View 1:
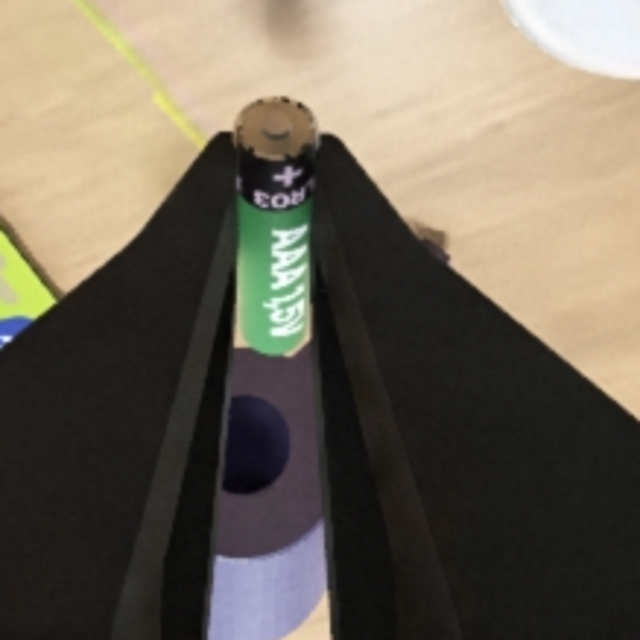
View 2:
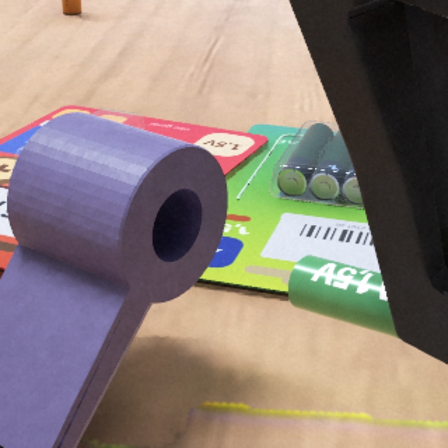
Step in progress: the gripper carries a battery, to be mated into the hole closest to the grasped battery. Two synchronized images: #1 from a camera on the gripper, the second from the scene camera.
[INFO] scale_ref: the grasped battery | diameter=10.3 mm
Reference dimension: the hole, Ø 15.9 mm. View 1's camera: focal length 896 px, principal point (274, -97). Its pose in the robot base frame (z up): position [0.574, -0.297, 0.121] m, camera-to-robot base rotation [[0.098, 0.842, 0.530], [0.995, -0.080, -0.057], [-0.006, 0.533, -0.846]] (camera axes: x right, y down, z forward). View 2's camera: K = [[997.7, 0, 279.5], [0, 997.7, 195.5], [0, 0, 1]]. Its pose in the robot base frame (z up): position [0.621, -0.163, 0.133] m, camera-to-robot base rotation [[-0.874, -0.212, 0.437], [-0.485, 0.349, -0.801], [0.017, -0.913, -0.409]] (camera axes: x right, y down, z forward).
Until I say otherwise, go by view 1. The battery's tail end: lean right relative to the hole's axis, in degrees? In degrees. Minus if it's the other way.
0
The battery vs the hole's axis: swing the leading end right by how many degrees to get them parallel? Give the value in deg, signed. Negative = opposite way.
0
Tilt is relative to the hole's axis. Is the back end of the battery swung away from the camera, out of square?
No
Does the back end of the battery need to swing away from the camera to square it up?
Yes
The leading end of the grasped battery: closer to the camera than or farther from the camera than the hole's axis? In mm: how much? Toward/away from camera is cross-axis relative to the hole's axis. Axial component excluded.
0.5 mm closer
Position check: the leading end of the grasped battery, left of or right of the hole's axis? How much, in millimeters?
4.6 mm right
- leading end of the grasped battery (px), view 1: (273, 322)
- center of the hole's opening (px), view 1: (243, 442)
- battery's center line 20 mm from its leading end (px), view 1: (274, 242)
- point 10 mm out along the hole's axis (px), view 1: (243, 410)
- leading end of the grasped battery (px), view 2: (301, 281)
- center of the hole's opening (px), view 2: (177, 225)
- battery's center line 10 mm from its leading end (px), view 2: (347, 293)
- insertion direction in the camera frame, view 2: [-0.81, -0.25, 0.52]
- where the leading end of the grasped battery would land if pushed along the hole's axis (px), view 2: (163, 231)
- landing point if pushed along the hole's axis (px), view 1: (270, 445)
